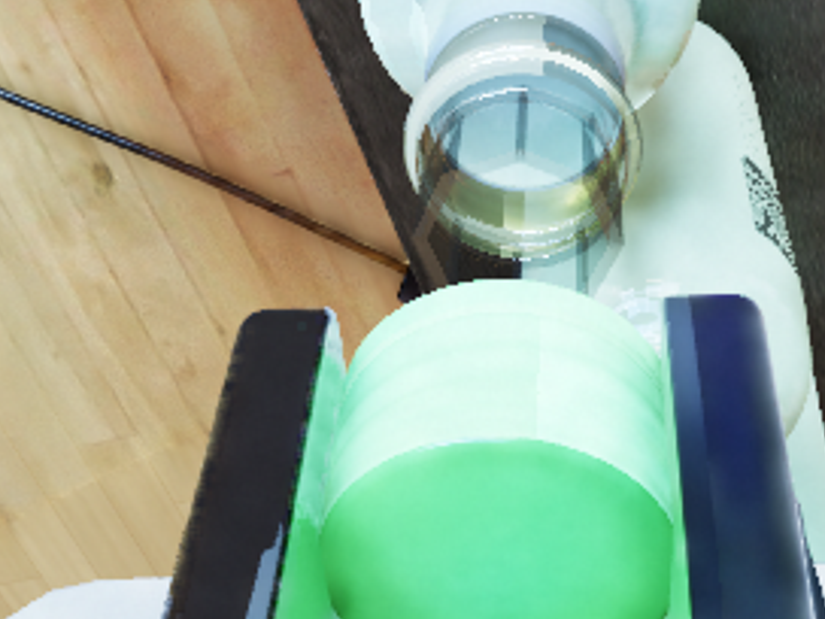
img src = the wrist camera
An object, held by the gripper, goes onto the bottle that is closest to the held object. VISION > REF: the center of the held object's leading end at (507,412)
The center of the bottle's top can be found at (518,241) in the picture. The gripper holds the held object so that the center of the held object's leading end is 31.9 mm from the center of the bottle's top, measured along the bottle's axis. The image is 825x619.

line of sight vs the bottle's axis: 33°
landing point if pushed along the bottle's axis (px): (518,199)

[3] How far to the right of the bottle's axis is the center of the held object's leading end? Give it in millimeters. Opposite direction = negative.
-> 0

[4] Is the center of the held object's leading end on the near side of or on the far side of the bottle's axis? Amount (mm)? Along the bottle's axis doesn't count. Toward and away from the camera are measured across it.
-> near side, 5 mm

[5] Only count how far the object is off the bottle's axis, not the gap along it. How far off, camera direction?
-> 5 mm too close to the camera.
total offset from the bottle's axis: 5 mm
